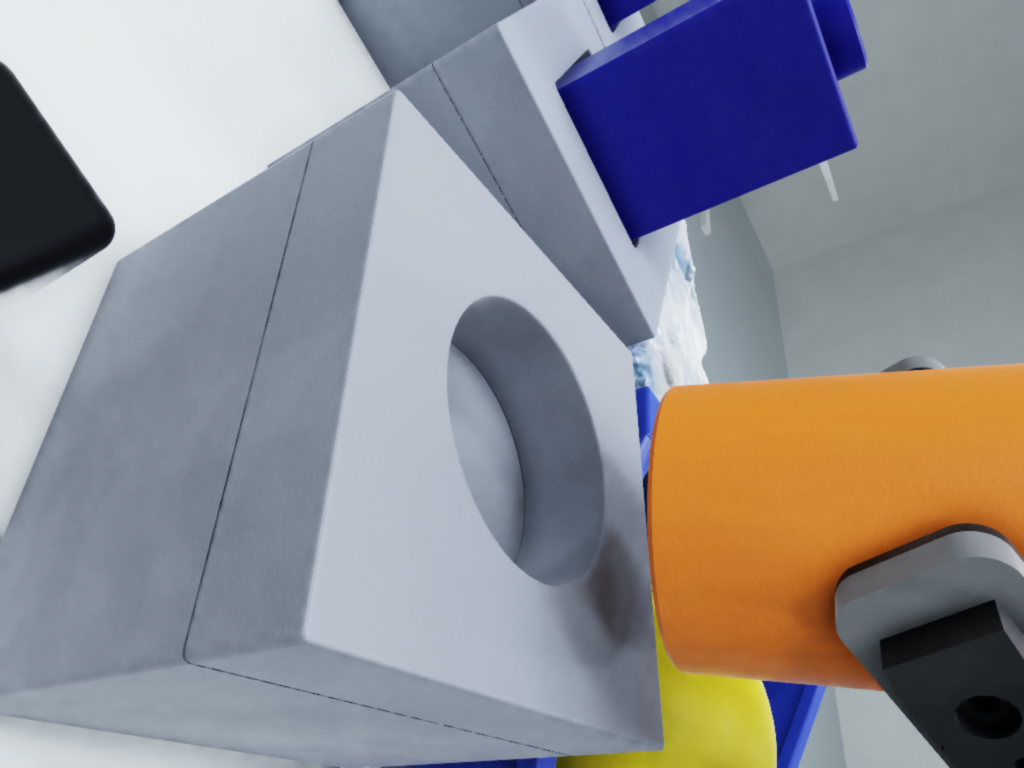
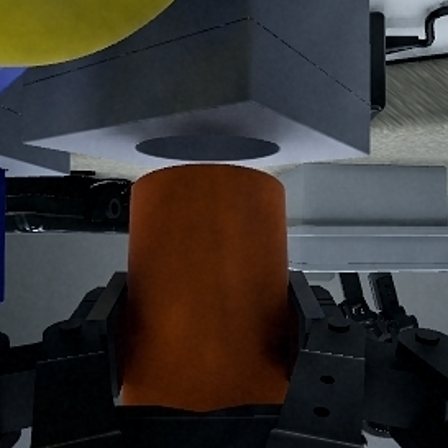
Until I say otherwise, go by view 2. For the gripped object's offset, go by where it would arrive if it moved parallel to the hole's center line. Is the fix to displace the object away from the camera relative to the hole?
Yes

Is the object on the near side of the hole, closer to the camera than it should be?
Yes

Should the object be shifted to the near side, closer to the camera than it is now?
No

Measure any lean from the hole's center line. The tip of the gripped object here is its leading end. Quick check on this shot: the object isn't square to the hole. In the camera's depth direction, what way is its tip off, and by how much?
Away from the camera, 14°

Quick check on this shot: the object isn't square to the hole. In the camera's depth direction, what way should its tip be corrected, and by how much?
Toward the camera, 14°
